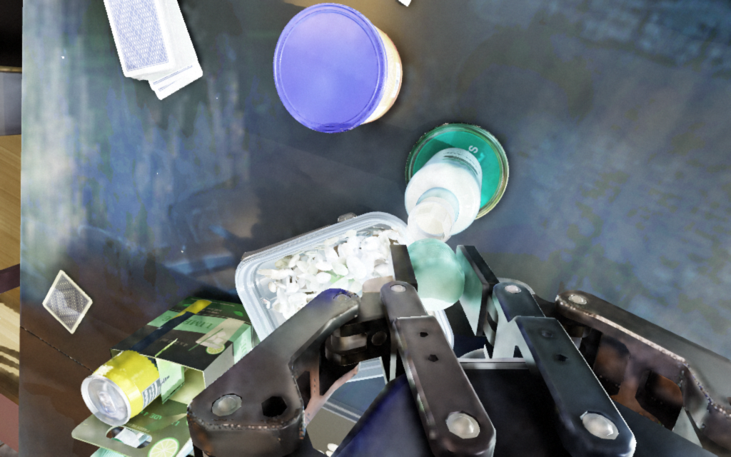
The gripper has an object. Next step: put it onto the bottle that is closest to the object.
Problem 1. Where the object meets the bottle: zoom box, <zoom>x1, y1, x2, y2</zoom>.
<zoom>370, 210, 490, 330</zoom>
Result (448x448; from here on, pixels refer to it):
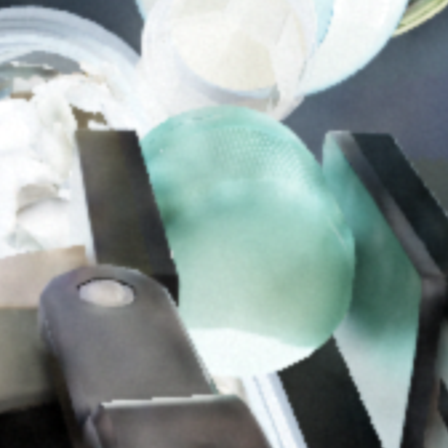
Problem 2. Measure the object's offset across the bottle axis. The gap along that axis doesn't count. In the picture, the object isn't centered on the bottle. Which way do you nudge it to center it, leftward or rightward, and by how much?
Leftward, 5.8 mm
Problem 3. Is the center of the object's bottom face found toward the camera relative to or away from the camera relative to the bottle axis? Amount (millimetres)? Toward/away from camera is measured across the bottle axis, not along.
Away, 8.0 mm
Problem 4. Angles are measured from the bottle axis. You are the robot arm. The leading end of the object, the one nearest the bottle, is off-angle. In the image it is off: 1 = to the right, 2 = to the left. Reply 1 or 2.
2
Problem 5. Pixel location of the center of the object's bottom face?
(214, 197)
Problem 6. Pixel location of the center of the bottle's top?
(211, 85)
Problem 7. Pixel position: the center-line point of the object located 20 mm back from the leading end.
(244, 279)
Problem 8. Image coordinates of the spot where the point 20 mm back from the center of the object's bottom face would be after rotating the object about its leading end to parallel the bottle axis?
(188, 267)
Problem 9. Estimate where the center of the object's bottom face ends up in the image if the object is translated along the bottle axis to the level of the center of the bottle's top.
(230, 154)
